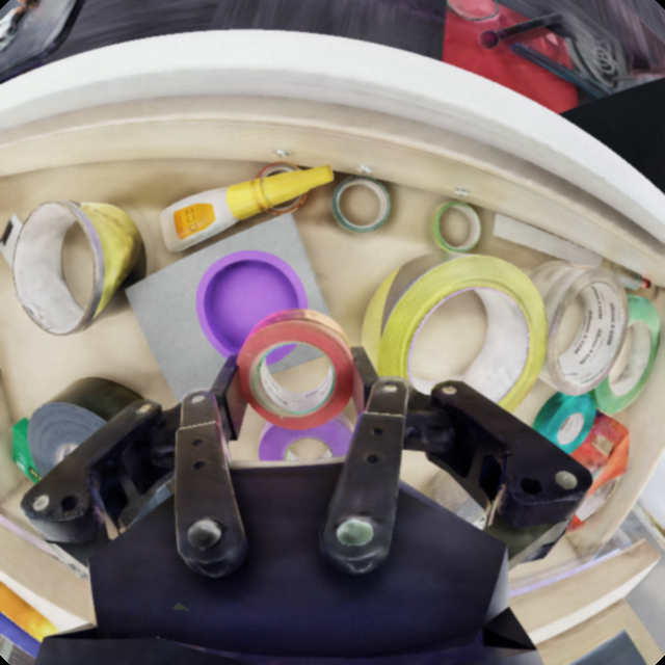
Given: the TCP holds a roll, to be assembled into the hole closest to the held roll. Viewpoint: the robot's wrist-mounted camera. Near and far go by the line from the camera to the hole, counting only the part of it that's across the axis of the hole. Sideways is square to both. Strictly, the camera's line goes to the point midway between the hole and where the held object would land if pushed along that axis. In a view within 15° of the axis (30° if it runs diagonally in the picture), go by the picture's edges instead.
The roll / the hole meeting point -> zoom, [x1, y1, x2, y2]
[140, 220, 450, 530]
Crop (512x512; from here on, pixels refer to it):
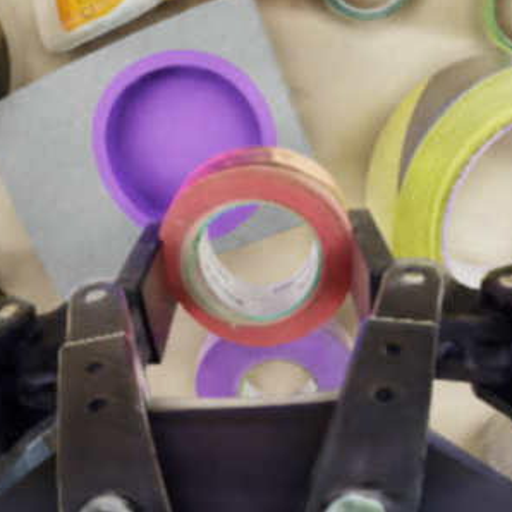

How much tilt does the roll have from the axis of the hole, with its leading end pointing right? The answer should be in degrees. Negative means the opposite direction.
-3

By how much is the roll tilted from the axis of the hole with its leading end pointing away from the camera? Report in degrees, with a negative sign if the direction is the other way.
-3

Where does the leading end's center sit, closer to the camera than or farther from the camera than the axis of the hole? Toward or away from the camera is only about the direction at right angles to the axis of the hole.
farther

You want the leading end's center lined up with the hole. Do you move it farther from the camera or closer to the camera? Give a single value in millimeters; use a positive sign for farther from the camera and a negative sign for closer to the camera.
-4

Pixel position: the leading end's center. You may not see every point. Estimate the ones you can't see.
(260, 235)

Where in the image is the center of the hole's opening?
(181, 149)

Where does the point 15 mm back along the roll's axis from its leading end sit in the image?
(259, 260)

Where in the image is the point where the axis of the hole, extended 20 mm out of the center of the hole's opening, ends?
(168, 164)

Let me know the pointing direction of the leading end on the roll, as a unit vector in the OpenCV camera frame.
[-0.08, -0.34, 0.94]

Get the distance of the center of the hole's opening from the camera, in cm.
17.8 cm

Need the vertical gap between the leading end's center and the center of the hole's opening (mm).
34 mm

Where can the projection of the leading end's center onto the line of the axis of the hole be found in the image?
(158, 175)

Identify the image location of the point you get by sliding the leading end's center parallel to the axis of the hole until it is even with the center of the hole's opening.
(264, 199)
